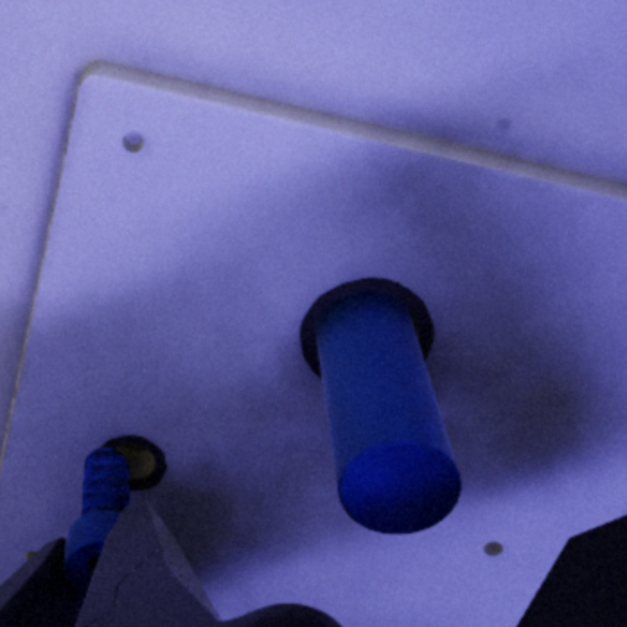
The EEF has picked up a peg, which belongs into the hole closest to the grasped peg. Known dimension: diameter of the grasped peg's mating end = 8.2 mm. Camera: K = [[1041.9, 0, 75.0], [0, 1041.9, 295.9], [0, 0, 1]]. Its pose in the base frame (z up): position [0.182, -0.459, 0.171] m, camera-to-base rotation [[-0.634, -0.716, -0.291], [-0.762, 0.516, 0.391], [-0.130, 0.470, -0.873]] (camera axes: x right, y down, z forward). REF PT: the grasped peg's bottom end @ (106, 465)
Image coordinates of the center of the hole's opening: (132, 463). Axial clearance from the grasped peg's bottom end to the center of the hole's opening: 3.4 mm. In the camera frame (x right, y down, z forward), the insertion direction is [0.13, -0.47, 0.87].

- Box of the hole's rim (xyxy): [108, 443, 155, 482]
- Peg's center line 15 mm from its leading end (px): (105, 518)
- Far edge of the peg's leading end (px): (104, 484)
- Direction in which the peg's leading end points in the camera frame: [0.04, -0.46, 0.89]
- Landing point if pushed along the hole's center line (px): (108, 454)
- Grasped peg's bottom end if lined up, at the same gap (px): (130, 474)
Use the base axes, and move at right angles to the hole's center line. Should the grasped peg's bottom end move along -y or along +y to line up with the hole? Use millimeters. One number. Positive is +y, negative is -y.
-2.4
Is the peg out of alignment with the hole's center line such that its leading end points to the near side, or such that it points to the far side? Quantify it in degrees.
Far side, 2°
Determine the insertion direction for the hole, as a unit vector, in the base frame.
[0.00, 0.00, -1.00]
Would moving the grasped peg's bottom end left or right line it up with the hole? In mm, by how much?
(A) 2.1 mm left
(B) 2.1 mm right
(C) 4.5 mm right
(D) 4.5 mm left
C
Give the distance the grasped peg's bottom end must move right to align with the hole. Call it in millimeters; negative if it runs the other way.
4.5
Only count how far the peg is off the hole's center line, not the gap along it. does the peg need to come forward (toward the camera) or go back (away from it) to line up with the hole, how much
back, 1.1 mm
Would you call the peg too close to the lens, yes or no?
Yes
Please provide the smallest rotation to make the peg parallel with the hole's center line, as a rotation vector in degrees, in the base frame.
[-5, 2, 0]
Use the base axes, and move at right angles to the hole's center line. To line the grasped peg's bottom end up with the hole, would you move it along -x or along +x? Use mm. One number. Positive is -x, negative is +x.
4.0
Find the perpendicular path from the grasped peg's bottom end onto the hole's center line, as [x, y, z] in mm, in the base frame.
[-4.0, -2.4, 0.0]
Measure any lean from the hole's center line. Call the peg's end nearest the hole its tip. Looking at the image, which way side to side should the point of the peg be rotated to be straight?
Right
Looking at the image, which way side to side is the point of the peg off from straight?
Left
